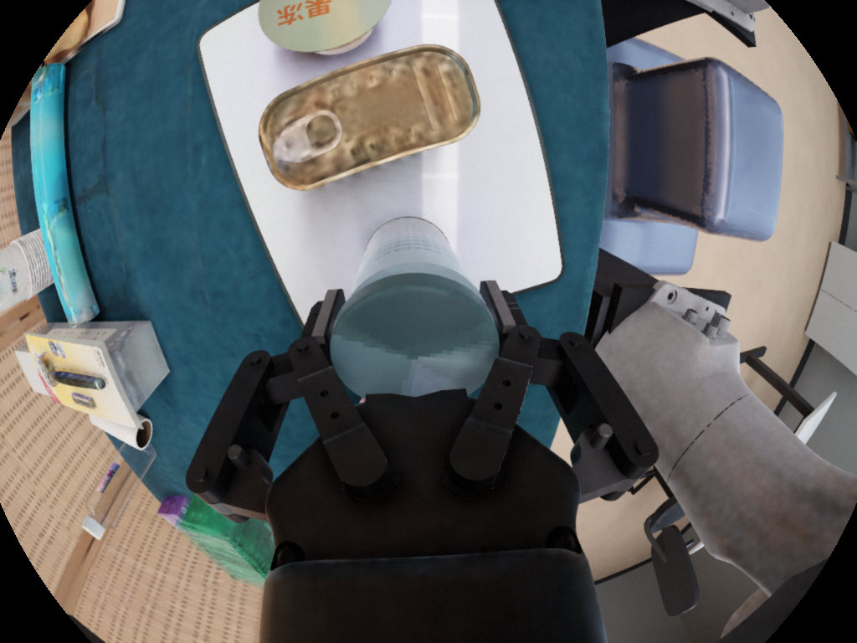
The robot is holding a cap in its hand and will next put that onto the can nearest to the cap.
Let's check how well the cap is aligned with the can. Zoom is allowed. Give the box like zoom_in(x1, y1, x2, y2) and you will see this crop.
zoom_in(260, 110, 580, 430)
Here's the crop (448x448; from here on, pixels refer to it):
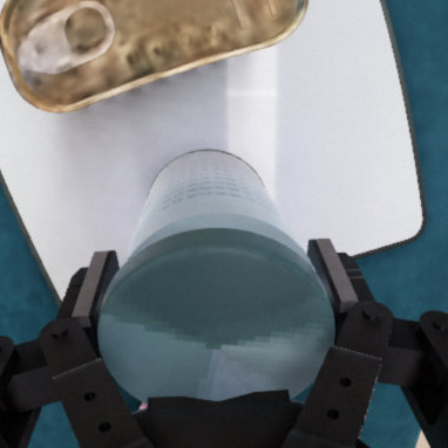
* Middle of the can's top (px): [218, 314]
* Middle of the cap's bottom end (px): [215, 326]
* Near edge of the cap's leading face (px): [206, 226]
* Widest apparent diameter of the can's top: 209 px
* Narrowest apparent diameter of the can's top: 182 px
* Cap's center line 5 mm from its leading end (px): [216, 338]
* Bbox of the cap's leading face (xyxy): [103, 226, 328, 398]
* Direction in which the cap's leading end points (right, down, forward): [-0.06, -0.61, 0.79]
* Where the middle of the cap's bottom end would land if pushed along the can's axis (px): [214, 313]
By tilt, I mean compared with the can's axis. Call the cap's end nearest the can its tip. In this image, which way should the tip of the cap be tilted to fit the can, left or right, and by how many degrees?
Left, 1.6 degrees
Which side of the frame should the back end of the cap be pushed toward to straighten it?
Right
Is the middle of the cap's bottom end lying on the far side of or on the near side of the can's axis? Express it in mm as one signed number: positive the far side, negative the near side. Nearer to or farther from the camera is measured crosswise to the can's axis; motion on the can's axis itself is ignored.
-1
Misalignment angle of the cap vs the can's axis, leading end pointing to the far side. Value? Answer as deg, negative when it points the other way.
-10.5
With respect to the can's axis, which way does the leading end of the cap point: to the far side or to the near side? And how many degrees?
10.5 deg to the near side
